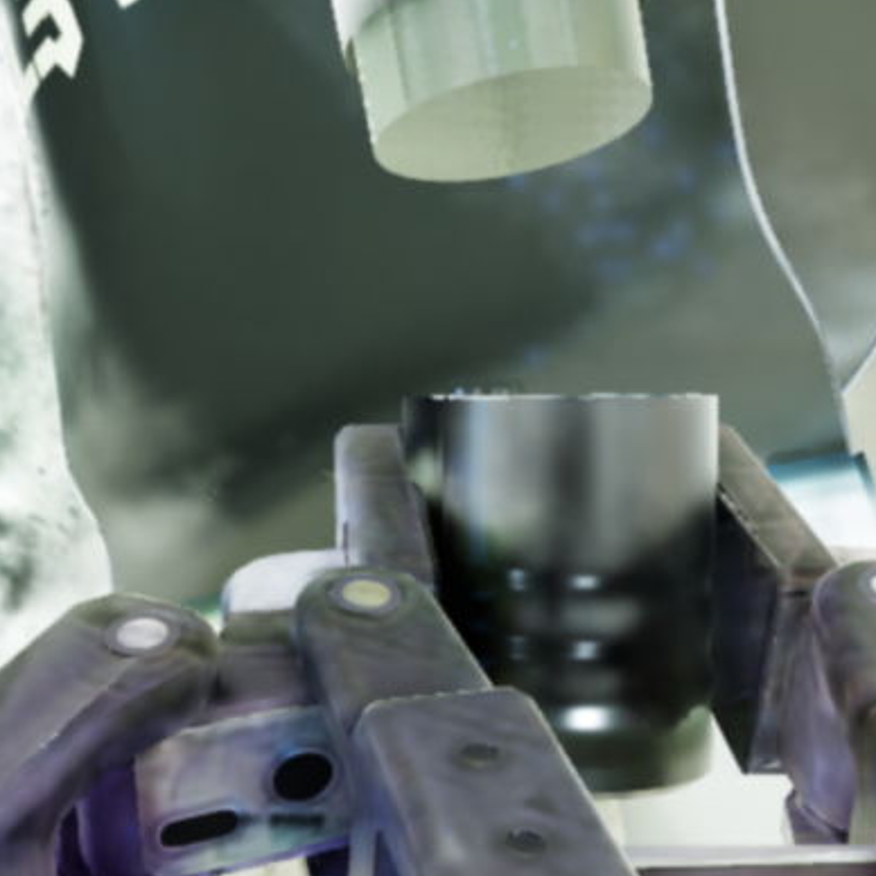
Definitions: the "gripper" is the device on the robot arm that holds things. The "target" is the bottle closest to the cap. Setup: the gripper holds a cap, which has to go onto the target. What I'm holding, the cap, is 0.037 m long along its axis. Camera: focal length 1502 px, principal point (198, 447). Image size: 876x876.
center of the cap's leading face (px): (556, 396)
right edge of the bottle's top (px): (654, 98)
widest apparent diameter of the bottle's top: 284 px
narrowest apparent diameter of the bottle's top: 100 px
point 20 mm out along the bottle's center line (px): (544, 321)
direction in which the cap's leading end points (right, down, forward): [-0.01, -1.00, -0.04]
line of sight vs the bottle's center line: 69°
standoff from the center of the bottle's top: 25.9 mm
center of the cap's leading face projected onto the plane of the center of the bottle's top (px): (514, 156)
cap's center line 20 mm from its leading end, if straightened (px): (589, 592)
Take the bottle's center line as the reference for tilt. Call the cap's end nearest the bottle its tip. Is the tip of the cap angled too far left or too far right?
Too far right
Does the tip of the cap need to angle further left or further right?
Further left
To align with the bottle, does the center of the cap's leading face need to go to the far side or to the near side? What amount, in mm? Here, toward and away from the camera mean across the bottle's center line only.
near side, 8.0 mm
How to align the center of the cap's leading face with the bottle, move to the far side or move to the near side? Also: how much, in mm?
near side, 8.0 mm
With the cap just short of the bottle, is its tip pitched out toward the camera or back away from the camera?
Out toward the camera
